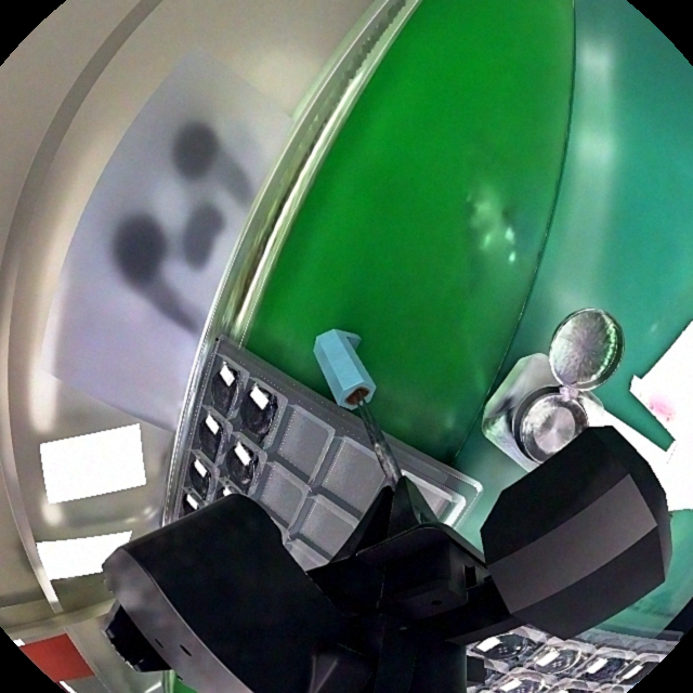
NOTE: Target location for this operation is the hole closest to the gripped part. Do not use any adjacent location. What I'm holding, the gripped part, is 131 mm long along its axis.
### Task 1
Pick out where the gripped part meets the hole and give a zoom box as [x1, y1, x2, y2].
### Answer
[310, 360, 420, 470]
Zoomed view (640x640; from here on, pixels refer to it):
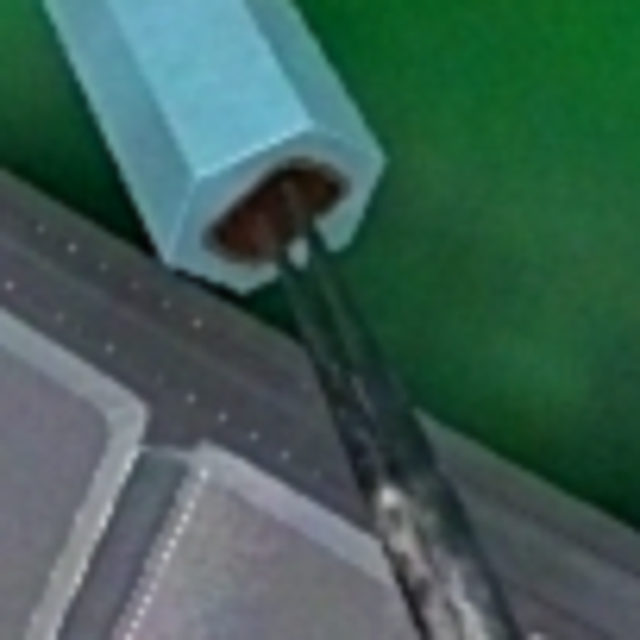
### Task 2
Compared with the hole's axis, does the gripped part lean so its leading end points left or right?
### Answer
right
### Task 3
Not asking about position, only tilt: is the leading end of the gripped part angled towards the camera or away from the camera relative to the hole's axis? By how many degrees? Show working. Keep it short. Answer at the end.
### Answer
Leading end at (275,199)
50 mm back along its center line: (455,596)
If it were straight, that would be at (475,571)
The difference has a component of 15.2 px away from the camera
At about 3.85 px/mm, that's 15.2 / 3.85 = 3.9 mm
Its tail end leans asin(3.9 / 50) = 4° that way, so its leading end points towards the camera
Answer: 4 degrees towards
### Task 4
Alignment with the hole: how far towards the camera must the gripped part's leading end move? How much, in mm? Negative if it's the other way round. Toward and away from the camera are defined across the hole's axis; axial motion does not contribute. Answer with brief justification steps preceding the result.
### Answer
Leading end at (275,199), hole at (276,213)
Gap along the axis ≈ 1.1 mm
Pushed straight in, it lands at (271,192)
Its miss has a component of 21.3 px towards the camera
Scale that way ≈ 5.24 px/mm
Offset = 21.3 / 5.24 = 4.1 mm
Answer: -4.1
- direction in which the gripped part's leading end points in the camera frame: [-0.33, -0.69, 0.65]
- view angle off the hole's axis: 54 degrees
